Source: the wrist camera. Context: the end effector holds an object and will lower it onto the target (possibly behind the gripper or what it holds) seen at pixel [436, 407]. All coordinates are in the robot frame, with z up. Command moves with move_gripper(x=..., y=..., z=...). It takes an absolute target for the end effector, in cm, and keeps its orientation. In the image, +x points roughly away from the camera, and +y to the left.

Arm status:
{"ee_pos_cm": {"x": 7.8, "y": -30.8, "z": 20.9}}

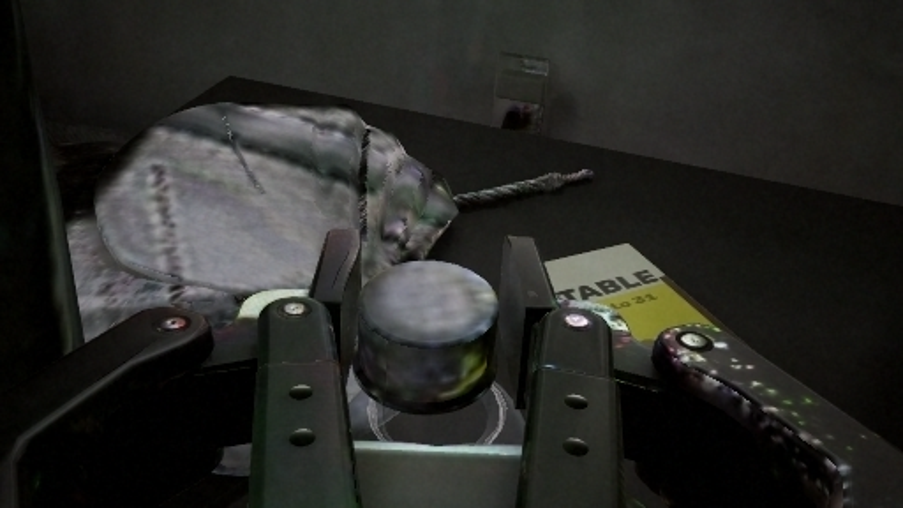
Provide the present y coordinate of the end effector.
-30.8 cm
